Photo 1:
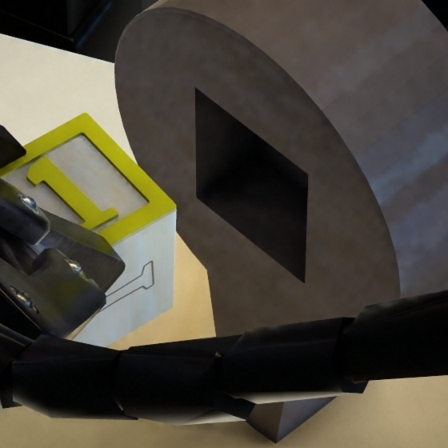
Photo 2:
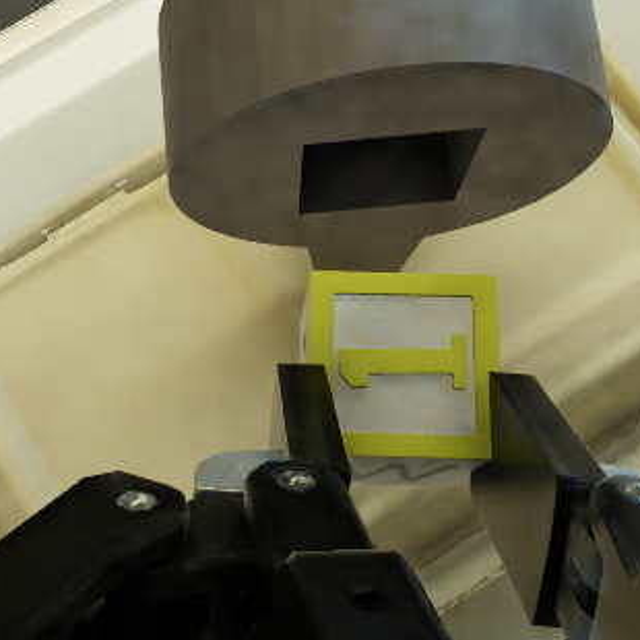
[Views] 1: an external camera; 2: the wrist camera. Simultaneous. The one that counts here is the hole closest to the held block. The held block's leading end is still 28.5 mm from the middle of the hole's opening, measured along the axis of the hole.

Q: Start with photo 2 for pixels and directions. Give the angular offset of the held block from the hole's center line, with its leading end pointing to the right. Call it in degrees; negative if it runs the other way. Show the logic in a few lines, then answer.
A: Leading end at (389, 302)
20 mm back along its center line: (390, 417)
If it were straight, that would be at (403, 417)
The difference has a component of 12.6 px to the left
At about 6.15 px/mm, that's 12.6 / 6.15 = 2.0 mm
Its tail end leans asin(2.0 / 20) = 6° that way, so its leading end points to the right
=> 6
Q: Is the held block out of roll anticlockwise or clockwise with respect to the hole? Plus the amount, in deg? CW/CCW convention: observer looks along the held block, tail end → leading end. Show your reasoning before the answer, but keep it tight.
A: Across its leading end, its midline runs from (304, 300) to (475, 304)
Matched to the hole, that would run from (304, 301) to (475, 303)
So it's rolled about 2° clockwise
=> clockwise, 2 degrees
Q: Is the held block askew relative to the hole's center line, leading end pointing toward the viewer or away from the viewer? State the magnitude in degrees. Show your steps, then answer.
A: If it were straight, the held block would be seen about 74° from end-on
It's seen about 73° from end-on
Its tail end leans 74 - 73 = 1° toward the viewer, so its leading end points away from the viewer
=> away, 1 degree
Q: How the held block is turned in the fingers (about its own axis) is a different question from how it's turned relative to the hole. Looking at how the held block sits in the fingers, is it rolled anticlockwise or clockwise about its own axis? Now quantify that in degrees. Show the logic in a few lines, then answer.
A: Across its leading end, its midline runs from (304, 300) to (475, 304)
Square in the fingers, that would run from (304, 298) to (474, 305)
So it's rolled about 3° anticlockwise
=> anticlockwise, 3 degrees
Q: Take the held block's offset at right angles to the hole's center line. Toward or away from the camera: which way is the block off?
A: Toward the camera
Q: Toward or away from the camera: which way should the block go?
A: Away from the camera
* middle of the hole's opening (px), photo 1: (250, 186)
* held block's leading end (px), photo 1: (130, 210)
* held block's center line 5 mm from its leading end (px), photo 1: (109, 222)
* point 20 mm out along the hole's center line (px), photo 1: (176, 240)
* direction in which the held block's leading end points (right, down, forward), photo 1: [0.80, -0.46, 0.38]
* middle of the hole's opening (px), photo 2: (384, 174)
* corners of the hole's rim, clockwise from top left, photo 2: (303, 144), (487, 127), (454, 200), (298, 214)
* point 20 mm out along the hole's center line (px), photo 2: (396, 276)
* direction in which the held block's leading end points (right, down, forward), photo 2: [0.04, -0.97, 0.25]
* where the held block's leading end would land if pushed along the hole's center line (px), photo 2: (371, 147)
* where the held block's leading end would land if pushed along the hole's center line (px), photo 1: (237, 133)
